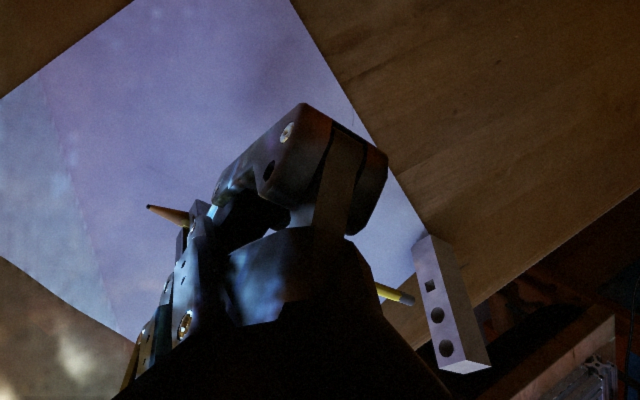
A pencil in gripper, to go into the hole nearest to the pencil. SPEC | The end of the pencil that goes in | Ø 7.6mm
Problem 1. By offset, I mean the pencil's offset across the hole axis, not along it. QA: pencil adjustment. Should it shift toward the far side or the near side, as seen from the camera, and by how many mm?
Far side, 2.3 mm
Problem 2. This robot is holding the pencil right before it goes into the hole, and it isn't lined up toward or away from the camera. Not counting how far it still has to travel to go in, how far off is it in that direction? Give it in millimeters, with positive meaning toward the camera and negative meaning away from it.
+2.3 mm
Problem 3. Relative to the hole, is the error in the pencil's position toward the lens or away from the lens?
Toward the lens
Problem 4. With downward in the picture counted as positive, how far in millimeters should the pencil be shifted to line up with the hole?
+3.6 mm
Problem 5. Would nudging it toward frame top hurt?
Yes
